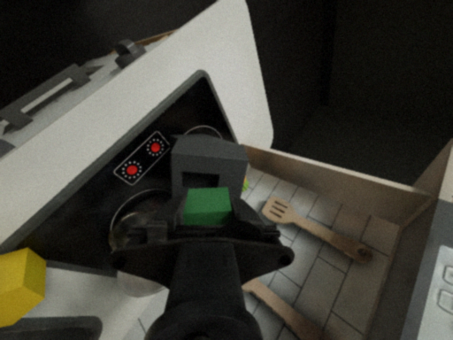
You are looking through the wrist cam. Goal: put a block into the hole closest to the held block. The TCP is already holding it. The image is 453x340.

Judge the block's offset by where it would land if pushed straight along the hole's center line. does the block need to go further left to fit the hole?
yes
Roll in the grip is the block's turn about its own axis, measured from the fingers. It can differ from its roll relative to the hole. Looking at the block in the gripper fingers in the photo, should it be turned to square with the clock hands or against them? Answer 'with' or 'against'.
with
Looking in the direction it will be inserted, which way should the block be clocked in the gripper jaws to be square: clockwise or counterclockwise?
Clockwise
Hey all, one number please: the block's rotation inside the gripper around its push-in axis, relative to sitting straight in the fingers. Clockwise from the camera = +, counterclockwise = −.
-5°
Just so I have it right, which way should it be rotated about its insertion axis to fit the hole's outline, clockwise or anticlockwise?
Clockwise
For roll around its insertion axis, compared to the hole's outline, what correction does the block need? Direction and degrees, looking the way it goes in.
Clockwise 8°
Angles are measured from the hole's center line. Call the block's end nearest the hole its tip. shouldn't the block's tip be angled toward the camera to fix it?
yes
